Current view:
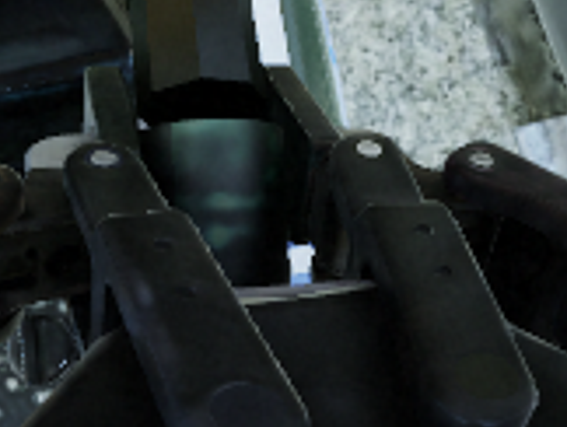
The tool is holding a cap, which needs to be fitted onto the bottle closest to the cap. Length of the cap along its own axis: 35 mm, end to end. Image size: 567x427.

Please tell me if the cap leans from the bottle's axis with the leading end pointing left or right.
Right
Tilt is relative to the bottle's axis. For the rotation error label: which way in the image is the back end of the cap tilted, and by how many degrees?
Left, 2°
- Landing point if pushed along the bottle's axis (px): (199, 110)
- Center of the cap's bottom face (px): (202, 137)
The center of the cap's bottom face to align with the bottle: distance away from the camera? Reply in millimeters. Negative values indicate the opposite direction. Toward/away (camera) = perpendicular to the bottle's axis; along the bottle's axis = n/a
-0.3
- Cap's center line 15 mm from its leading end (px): (205, 216)
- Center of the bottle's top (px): (202, 109)
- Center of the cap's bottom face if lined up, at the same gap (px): (204, 136)
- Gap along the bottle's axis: 5.8 mm
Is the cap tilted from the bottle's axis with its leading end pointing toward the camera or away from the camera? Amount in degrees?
Toward, 13°
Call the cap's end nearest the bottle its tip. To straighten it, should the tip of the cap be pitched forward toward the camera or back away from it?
The tip should be pitched back away from the camera.
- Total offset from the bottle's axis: 0.6 mm
